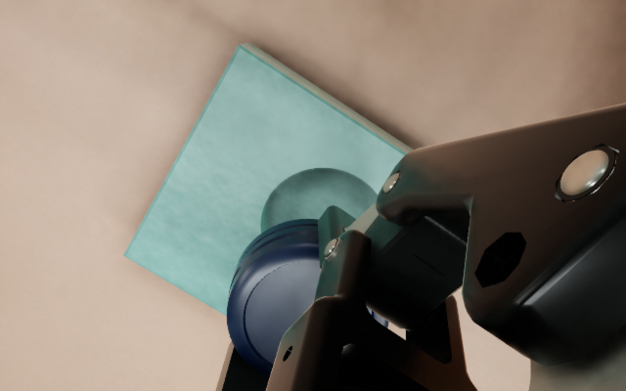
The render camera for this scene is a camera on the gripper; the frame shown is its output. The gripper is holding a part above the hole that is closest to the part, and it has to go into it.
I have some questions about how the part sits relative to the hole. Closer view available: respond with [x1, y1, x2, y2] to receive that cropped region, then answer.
[200, 101, 490, 391]
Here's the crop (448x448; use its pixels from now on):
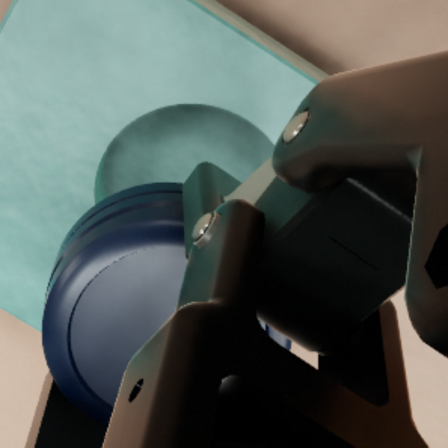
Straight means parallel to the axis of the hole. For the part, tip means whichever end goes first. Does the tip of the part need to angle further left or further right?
Further right
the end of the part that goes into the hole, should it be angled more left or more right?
right
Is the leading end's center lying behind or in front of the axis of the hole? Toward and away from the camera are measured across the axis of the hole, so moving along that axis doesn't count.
behind
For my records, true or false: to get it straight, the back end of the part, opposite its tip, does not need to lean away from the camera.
False
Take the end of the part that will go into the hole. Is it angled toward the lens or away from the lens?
Away from the lens
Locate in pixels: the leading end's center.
(164, 286)
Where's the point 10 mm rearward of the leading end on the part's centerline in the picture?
(166, 311)
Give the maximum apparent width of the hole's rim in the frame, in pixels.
198
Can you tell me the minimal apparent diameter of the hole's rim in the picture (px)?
182
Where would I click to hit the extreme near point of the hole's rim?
(210, 105)
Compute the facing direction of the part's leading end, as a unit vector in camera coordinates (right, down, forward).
[-0.05, -0.29, 0.96]
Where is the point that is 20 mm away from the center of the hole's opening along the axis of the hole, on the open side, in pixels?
(185, 236)
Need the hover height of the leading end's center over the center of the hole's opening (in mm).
30.1
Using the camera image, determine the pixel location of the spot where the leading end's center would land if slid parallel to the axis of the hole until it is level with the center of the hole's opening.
(177, 224)
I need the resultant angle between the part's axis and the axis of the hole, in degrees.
8
